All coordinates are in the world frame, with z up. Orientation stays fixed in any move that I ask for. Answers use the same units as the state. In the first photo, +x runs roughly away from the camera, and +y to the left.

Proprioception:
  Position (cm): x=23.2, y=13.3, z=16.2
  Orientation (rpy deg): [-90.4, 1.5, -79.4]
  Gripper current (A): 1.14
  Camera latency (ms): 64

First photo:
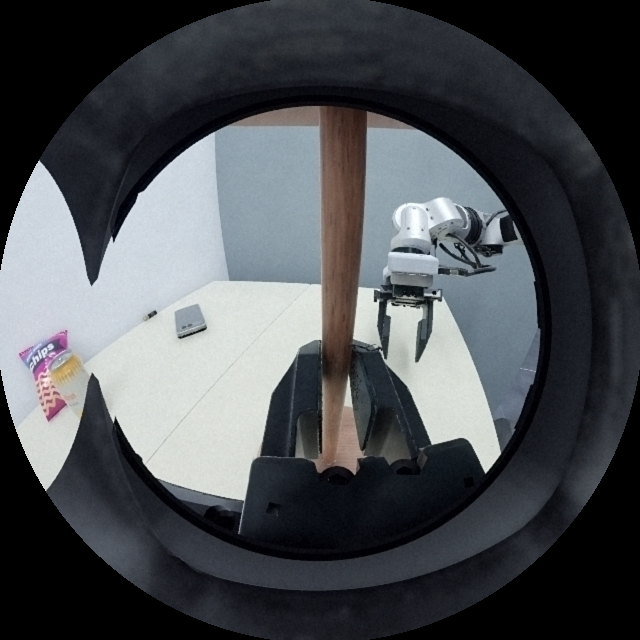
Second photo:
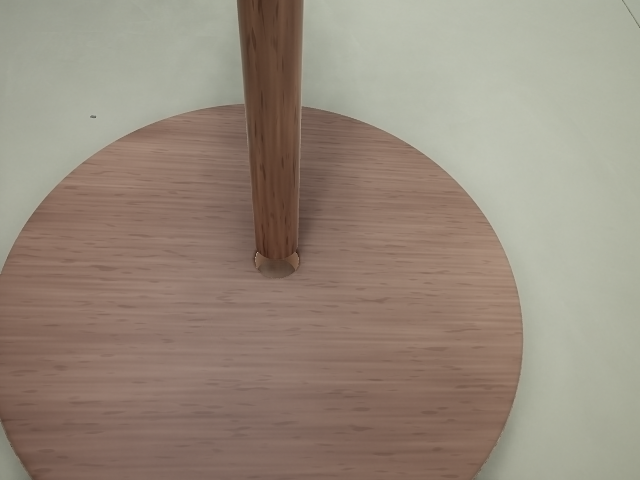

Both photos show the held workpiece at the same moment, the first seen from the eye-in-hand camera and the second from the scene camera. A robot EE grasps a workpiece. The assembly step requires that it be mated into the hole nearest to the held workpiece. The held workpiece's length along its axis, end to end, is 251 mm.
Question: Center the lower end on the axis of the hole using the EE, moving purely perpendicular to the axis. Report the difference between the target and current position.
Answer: x=0.2, y=0.0, z=0.0
